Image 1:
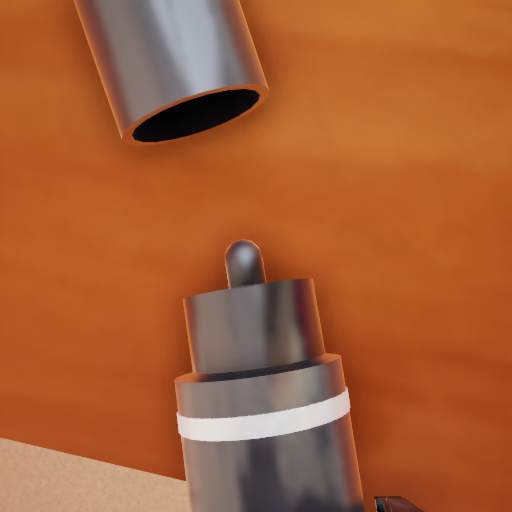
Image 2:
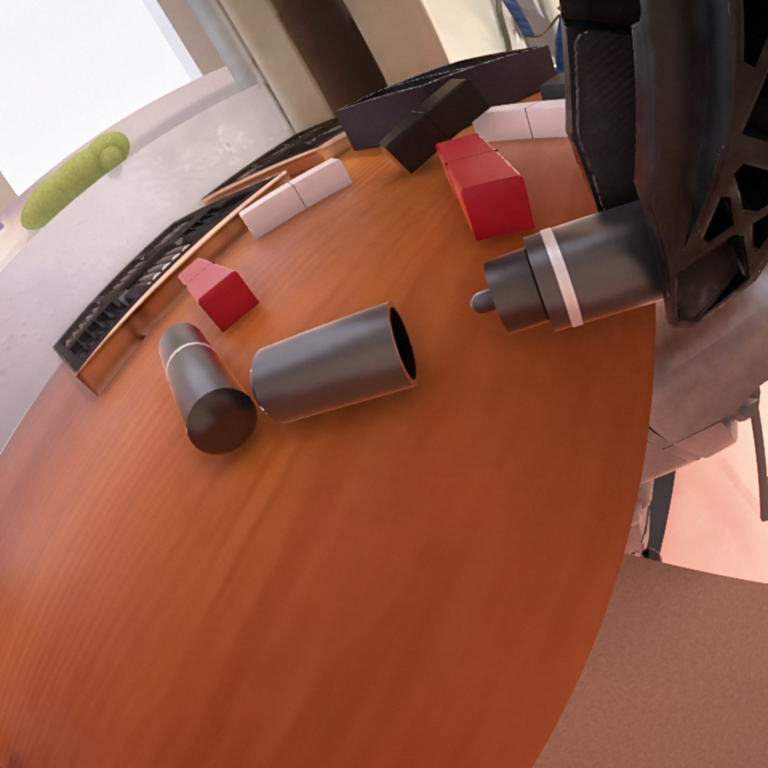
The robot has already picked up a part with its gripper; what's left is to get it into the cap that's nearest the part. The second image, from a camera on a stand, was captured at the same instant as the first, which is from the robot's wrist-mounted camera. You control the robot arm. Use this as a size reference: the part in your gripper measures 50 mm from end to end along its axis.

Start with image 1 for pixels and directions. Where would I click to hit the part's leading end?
(240, 239)
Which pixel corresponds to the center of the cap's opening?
(196, 117)
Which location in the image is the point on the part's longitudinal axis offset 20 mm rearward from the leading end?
(262, 395)
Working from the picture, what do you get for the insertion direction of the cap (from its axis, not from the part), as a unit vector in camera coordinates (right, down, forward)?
[-0.32, -0.95, -0.04]
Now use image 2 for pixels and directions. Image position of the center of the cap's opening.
(403, 343)
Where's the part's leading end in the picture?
(471, 307)
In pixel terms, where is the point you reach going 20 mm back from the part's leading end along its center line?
(556, 279)
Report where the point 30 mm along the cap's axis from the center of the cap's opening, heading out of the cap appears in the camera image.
(526, 305)
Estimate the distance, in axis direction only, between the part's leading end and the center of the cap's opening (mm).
17.8
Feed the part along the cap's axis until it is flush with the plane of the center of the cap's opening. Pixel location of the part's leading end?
(397, 330)
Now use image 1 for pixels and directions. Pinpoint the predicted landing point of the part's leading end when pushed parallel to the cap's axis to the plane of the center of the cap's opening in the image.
(196, 109)
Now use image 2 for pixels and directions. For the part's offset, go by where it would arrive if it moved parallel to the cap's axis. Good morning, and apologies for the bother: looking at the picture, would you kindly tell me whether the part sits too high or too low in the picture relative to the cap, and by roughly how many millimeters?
Too high, by 3.3 mm
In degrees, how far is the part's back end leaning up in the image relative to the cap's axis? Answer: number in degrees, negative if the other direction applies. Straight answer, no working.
1
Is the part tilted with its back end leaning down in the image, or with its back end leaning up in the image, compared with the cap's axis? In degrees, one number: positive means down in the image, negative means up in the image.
-1
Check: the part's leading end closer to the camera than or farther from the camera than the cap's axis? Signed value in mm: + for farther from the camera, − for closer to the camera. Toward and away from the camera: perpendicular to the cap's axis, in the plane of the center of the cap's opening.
-2.0
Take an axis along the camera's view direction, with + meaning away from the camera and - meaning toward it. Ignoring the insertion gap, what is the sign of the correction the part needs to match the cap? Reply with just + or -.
+
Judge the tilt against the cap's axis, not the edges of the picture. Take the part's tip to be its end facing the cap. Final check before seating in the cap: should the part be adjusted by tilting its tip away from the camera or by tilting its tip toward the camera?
It should be adjusted by tilting its tip 14° toward the camera.
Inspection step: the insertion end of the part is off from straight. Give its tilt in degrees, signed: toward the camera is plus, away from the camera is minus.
-14°
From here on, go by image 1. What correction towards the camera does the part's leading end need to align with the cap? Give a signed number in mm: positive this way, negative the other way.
-3.8
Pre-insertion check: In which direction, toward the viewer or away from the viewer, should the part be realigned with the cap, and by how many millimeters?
Away from the viewer, 3.8 mm
